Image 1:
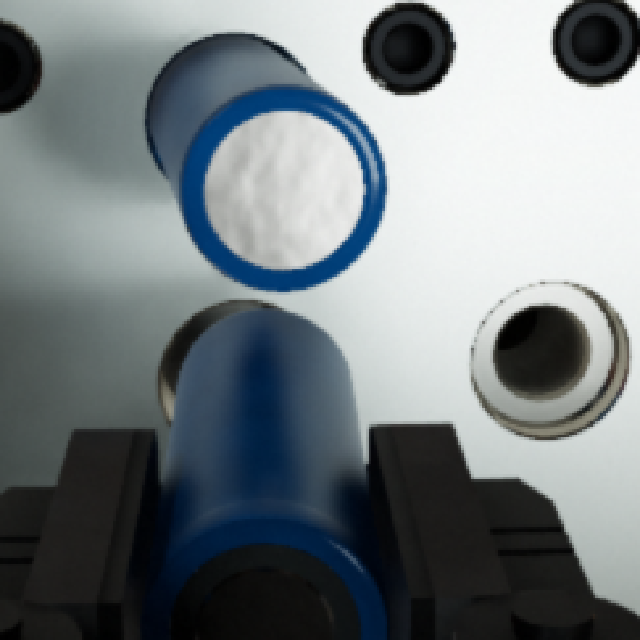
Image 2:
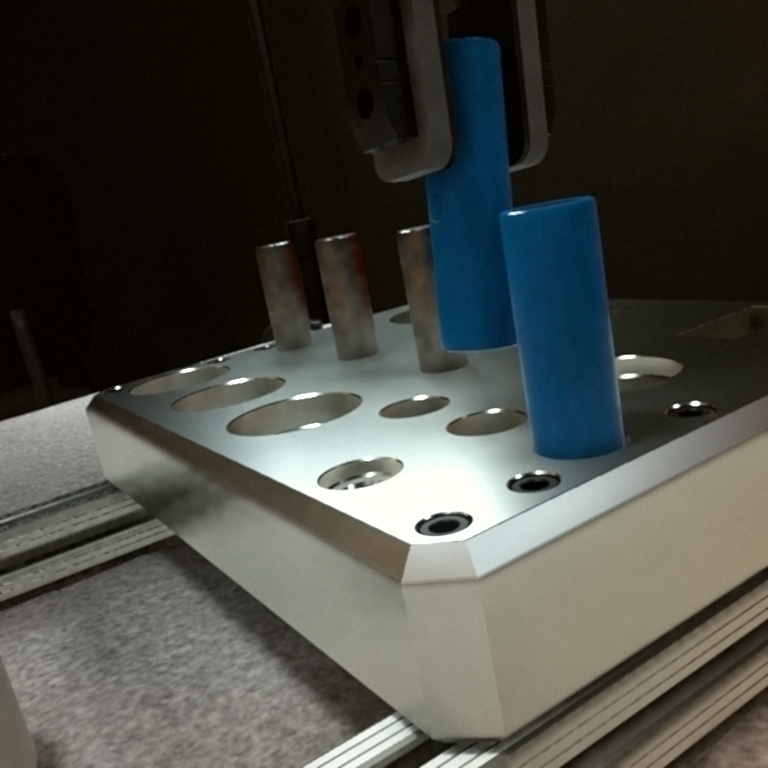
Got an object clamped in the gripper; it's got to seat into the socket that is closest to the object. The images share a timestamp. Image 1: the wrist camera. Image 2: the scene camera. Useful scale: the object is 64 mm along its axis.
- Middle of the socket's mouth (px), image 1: (242,382)
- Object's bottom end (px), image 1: (265,391)
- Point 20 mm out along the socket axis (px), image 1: (261,430)
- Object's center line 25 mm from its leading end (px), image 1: (265,466)
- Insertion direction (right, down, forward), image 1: [-0.09, -0.23, 0.97]
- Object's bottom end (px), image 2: (482,346)
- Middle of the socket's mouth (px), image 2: (486,422)
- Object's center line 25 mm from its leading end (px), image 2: (472,233)
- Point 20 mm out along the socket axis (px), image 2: (472,339)
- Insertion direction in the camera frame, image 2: [0.19, 0.95, 0.23]
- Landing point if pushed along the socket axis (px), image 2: (495,425)
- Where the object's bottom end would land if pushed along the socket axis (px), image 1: (247,349)
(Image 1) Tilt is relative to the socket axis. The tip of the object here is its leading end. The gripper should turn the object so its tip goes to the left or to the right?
So the tip goes to the left.
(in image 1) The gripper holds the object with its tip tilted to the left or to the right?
The tip is tilted to the right.
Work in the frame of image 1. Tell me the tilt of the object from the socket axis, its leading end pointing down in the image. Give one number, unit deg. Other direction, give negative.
-1.4
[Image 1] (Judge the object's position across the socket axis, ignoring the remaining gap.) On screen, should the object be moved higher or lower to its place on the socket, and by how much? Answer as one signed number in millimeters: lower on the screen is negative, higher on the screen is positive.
-3.9 mm
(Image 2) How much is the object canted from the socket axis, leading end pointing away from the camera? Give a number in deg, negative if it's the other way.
-4.9
